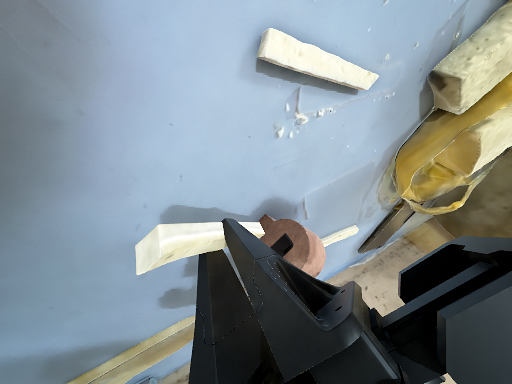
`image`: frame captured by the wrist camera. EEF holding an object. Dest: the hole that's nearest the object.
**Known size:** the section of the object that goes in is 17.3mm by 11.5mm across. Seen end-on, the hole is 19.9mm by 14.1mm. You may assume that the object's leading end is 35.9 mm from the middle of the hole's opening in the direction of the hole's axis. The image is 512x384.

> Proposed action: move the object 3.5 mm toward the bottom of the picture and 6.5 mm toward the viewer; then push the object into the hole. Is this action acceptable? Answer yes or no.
No. Tilt the object's rear end 13 deg toward the top of the picture and 17 deg away from the viewer, pivoting on its leading end. Turn it 12 deg anticlockwise, as seen from its rear end. Then make that move, and push it straight in.
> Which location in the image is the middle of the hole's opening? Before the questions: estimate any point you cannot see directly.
(281, 247)
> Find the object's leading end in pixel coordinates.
(255, 232)
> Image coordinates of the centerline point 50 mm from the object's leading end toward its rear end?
(221, 237)
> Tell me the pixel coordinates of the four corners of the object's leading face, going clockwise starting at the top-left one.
(245, 231), (259, 221), (266, 233), (251, 243)
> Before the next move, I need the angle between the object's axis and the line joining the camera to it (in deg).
25 deg
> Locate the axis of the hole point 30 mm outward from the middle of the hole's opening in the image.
(263, 240)
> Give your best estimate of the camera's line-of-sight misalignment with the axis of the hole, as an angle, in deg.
31 deg
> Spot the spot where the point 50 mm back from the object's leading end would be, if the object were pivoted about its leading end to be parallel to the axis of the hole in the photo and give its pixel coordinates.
(211, 214)
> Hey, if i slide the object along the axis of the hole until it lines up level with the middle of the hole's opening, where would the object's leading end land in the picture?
(277, 241)
